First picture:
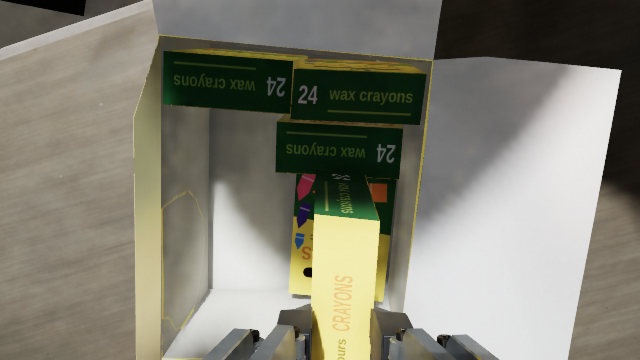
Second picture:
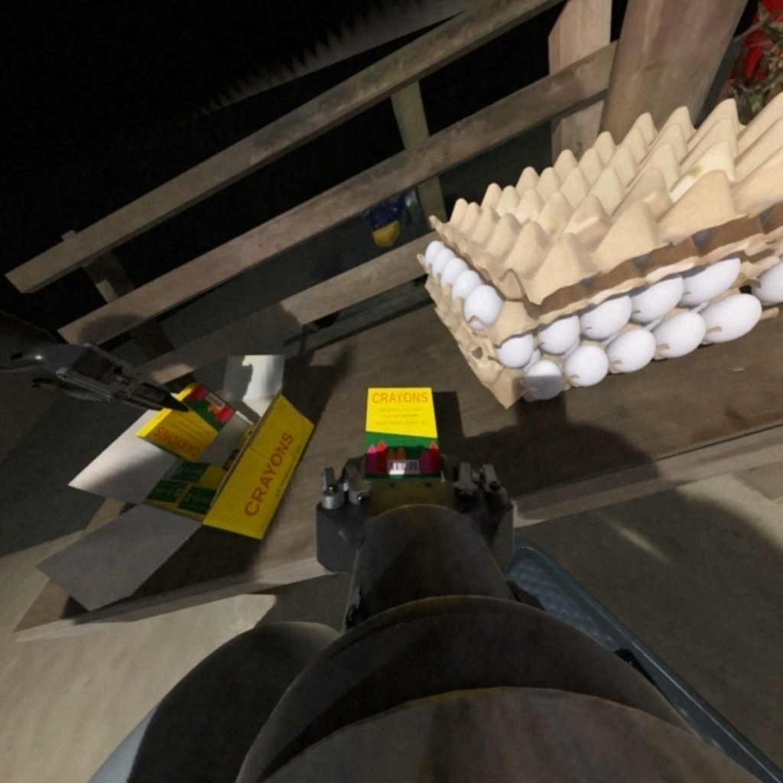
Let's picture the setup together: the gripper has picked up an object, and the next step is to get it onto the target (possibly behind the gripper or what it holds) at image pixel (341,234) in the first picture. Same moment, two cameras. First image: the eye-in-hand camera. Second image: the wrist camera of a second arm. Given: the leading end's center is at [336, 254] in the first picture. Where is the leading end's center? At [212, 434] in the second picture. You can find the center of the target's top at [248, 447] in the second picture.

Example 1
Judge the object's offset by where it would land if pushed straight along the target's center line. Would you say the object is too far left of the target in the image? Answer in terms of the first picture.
Yes
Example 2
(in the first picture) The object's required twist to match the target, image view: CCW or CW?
CW
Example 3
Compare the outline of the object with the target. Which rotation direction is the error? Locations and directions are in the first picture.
Counterclockwise
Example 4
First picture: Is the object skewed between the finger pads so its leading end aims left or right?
right
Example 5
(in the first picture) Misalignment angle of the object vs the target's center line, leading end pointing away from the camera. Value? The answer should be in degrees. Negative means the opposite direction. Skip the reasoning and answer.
-3.4
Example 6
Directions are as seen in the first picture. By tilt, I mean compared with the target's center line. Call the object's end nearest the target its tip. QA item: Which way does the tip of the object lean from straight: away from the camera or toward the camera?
The tip leans 3.4° toward the camera.
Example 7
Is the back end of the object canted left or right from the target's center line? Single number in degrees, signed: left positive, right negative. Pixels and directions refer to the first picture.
0.9
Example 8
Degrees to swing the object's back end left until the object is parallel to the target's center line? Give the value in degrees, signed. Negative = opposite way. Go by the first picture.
-0.9
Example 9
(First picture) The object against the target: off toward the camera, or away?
toward the camera
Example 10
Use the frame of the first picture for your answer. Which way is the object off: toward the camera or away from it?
Toward the camera, 12.1 mm.
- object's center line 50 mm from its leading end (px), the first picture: [334, 300]
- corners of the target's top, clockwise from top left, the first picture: [296, 163], [398, 172], [382, 301], [287, 292]
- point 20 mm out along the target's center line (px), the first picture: [341, 244]
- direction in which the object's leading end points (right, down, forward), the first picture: [0.05, -0.28, 0.96]
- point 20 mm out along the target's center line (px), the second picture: [239, 442]
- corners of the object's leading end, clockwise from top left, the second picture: [227, 410], [237, 409], [194, 462], [183, 461]
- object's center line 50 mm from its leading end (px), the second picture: [183, 414]
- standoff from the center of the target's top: 68.6 mm
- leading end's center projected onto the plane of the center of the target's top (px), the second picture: [246, 453]
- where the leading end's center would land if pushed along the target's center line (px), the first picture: [337, 218]
